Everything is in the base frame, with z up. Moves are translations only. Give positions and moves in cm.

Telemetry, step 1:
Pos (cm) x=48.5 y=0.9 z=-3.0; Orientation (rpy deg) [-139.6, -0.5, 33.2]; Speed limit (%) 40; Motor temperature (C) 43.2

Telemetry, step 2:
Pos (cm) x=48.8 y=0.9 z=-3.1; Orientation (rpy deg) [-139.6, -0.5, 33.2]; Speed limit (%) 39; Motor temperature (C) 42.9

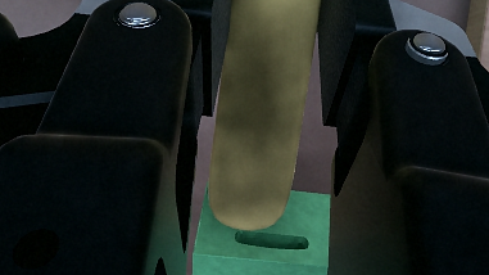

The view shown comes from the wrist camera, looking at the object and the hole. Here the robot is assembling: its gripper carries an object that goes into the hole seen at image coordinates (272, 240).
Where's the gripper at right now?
x=48.8 y=0.9 z=-3.1
